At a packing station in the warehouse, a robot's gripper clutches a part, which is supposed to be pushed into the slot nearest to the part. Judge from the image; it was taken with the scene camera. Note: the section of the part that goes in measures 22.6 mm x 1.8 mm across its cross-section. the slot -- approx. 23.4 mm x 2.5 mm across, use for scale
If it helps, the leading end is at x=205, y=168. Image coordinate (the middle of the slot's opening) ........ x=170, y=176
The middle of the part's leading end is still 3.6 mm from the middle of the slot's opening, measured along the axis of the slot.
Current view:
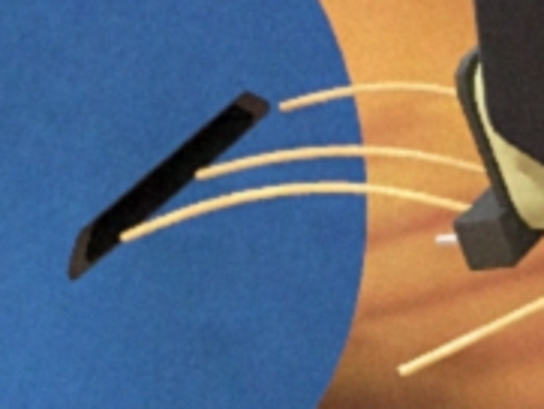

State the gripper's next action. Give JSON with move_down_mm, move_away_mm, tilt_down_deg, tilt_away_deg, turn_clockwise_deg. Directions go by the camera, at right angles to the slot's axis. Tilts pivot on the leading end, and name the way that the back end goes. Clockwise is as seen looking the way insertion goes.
{"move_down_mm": 0.3, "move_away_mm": -0.1, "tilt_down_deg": 1, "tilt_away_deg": 0, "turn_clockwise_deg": -2}
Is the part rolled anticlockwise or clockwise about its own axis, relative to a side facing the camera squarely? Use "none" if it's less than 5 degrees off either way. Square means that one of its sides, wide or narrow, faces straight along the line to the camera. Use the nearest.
Anticlockwise
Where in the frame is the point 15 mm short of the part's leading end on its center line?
x=358, y=146
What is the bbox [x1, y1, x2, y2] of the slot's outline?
[84, 104, 252, 256]
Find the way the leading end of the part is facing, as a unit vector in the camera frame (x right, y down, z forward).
[-0.78, 0.10, 0.62]
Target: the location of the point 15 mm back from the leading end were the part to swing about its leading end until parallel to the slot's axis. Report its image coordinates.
x=359, y=151
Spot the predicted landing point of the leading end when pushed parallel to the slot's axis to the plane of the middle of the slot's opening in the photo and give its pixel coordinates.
x=170, y=172
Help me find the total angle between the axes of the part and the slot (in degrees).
1
